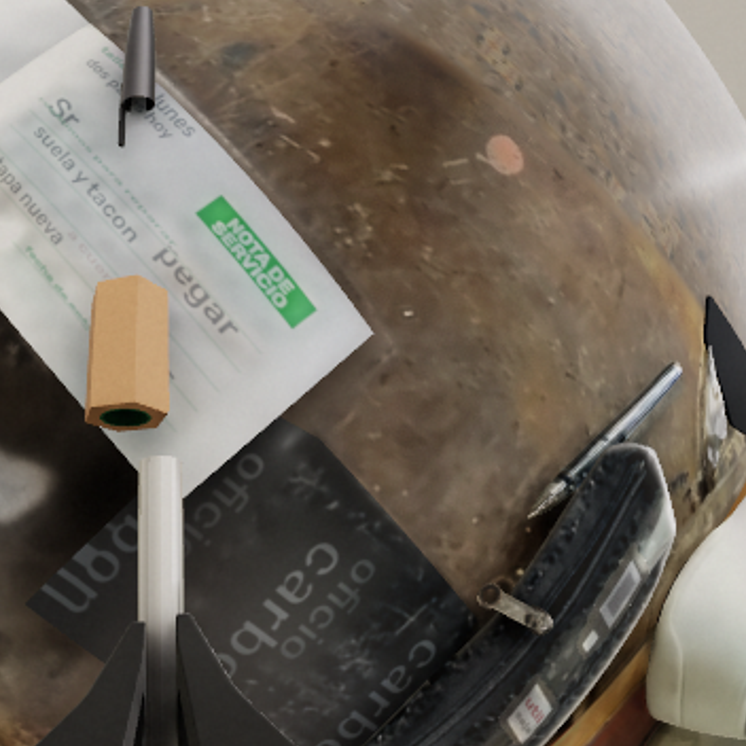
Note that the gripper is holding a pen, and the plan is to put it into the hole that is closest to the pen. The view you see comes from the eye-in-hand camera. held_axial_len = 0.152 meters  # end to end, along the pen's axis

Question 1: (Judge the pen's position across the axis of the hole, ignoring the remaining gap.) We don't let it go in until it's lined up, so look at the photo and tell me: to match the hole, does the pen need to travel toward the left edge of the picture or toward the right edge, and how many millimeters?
Toward the left edge, 8.5 mm

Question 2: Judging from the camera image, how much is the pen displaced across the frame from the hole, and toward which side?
8.5 mm toward the right

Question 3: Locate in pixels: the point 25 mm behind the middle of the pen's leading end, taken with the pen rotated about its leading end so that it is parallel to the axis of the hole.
[161, 569]

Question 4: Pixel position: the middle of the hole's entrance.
[125, 418]

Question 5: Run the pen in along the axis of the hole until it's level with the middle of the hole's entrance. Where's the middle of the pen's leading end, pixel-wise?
[160, 414]

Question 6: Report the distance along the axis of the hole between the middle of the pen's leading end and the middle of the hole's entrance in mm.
11.9 mm

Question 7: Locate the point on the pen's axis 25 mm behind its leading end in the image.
[160, 569]

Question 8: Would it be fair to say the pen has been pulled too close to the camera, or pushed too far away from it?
pulled

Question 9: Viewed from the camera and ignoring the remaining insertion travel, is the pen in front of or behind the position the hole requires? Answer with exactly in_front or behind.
in_front

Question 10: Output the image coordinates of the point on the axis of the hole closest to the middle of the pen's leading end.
[124, 464]

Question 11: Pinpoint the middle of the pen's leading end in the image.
[160, 462]
